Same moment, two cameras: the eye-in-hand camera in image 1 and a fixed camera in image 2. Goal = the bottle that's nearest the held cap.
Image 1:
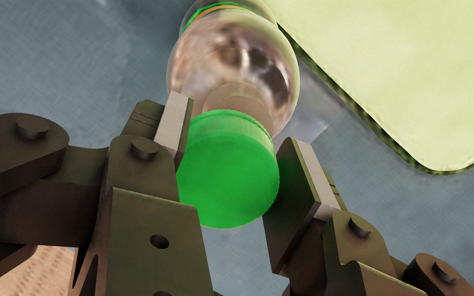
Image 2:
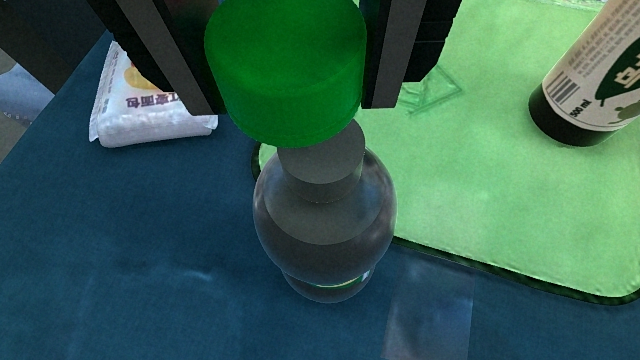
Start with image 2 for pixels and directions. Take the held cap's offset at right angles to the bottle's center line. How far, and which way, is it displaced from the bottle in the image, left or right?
5 mm left
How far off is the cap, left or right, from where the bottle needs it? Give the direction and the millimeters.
5 mm left
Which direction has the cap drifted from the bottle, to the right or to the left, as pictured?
It has drifted to the left.
